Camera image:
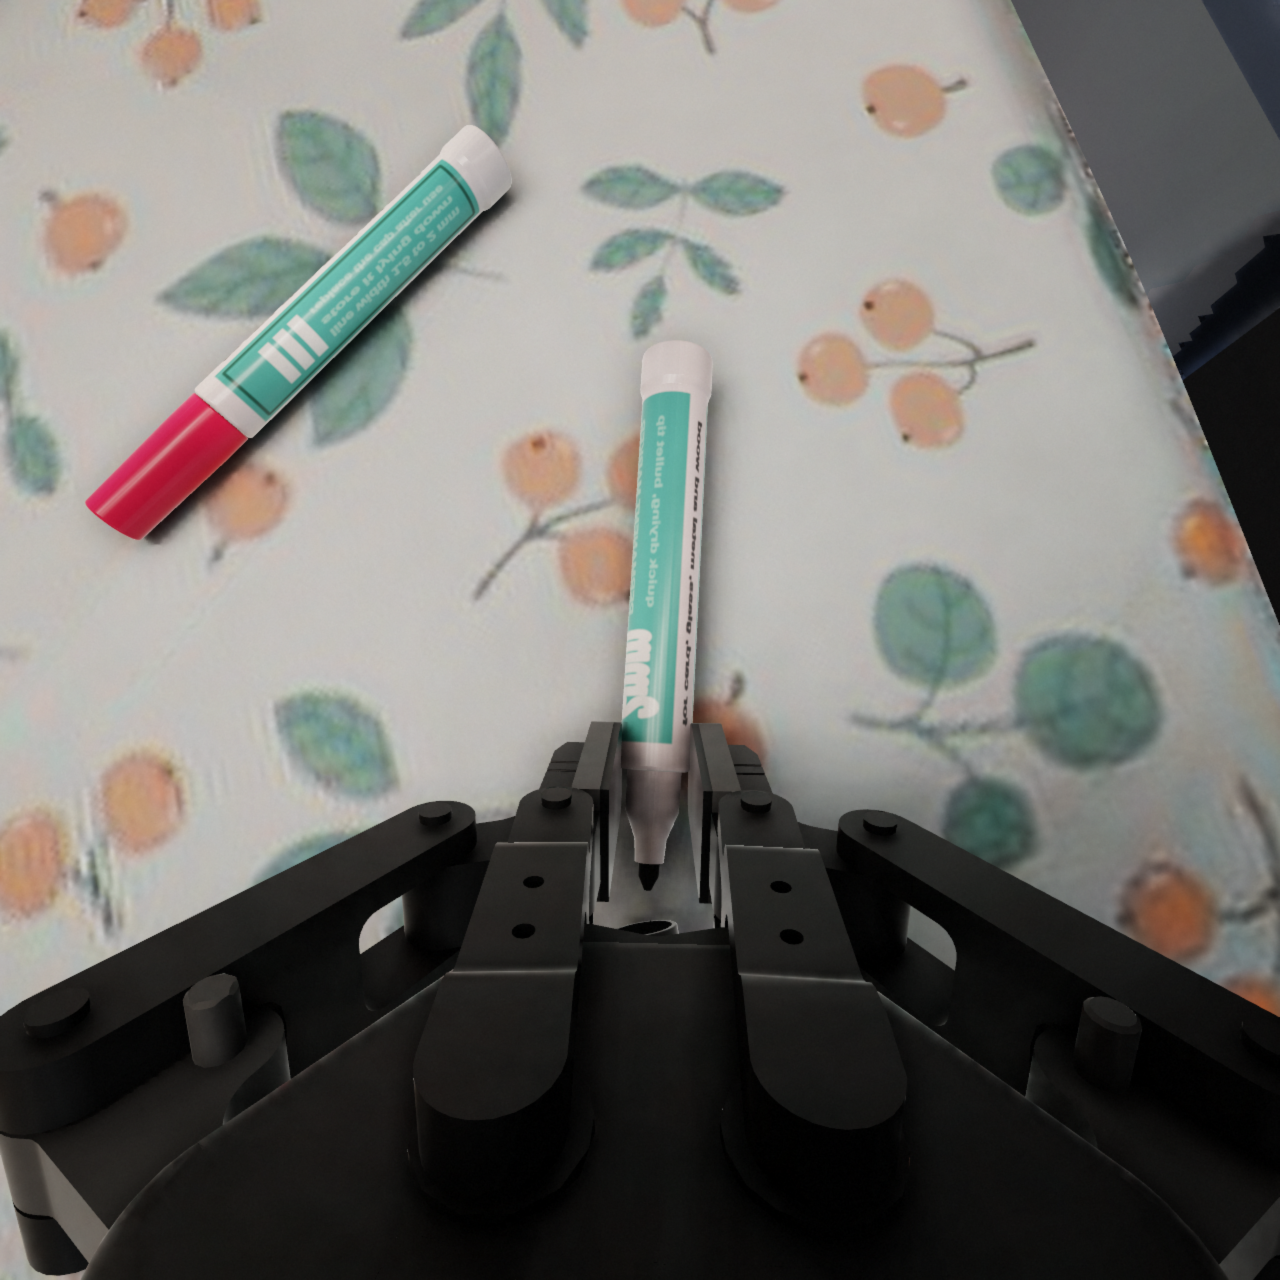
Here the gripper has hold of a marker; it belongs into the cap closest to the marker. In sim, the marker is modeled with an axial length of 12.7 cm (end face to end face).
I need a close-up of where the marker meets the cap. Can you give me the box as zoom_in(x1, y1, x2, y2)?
zoom_in(520, 760, 760, 1000)
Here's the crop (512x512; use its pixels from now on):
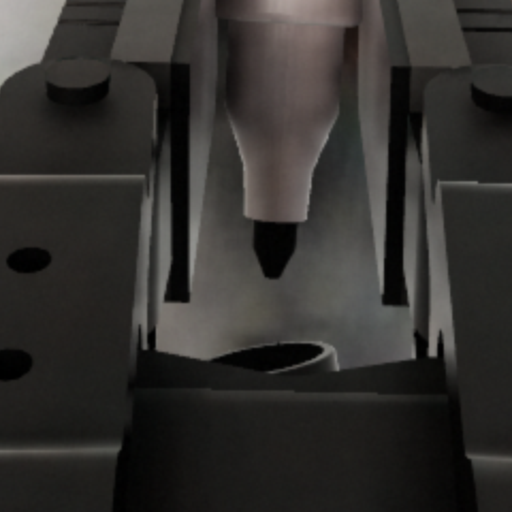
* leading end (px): (272, 277)
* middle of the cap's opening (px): (261, 359)
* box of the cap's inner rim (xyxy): [199, 343, 323, 376]
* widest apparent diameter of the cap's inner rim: 125 px
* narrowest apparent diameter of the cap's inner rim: 26 px
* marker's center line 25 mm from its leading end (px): (286, 31)
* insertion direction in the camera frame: [0.15, 0.97, -0.20]
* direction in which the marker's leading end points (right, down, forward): [-0.06, 0.99, -0.16]
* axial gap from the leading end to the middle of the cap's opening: 8 mm
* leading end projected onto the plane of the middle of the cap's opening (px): (283, 356)

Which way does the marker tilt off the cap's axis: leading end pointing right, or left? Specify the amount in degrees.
left, 12.0°

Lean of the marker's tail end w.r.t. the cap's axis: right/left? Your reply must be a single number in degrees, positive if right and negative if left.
12.0

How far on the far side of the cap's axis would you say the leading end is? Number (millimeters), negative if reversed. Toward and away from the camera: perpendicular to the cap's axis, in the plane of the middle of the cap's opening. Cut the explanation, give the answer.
0
